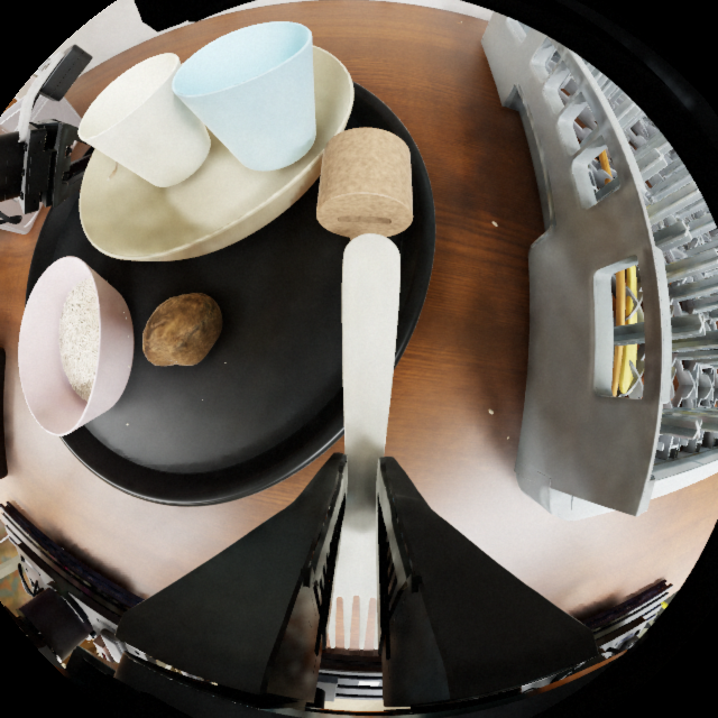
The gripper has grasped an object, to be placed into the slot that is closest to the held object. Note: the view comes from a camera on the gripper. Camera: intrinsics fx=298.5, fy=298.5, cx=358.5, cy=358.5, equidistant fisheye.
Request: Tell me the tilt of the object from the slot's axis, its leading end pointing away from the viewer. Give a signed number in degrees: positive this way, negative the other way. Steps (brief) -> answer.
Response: If it were straight, the object would be seen about 64° from end-on
It's seen about 54° from end-on
Its tail end leans 64 - 54 = 10° toward the viewer, so its leading end points away from the viewer
Answer: 10
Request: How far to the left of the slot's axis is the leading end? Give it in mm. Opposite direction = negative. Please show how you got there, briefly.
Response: Leading end at (372, 234), slot at (364, 219)
Gap along the axis ≈ 10.5 mm
Pushed straight in, it lands at (373, 212)
Its miss has a component of 8.6 px to the right
Scale that way ≈ 2.35 px/mm
Offset = 8.6 / 2.35 = 3.7 mm
Answer: -3.7
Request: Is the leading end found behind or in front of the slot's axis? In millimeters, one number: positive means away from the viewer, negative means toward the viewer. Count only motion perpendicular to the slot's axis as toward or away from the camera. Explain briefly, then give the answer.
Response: Leading end at (372, 234), slot at (364, 219)
Gap along the axis ≈ 10.5 mm
Pushed straight in, it lands at (373, 212)
Its miss has a component of 6.8 px toward the viewer
Scale that way ≈ 1.11 px/mm
Offset = 6.8 / 1.11 = 6.1 mm
Answer: -6.1
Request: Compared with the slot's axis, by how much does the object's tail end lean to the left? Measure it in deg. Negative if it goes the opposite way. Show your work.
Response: Leading end at (372, 234)
50 mm back along its center line: (368, 354)
If it were straight, that would be at (369, 357)
The difference has a component of 1.3 px to the left
At about 2.77 px/mm, that's 1.3 / 2.77 = 0.5 mm
Its tail end leans asin(0.5 / 50) = 1° that way, so its leading end points to the right
Answer: 1
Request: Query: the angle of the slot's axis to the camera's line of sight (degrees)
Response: 61°
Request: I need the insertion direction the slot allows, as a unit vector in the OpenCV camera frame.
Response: [0.04, -1.00, 0.04]
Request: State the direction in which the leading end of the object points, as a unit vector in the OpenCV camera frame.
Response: [0.05, -0.98, 0.21]
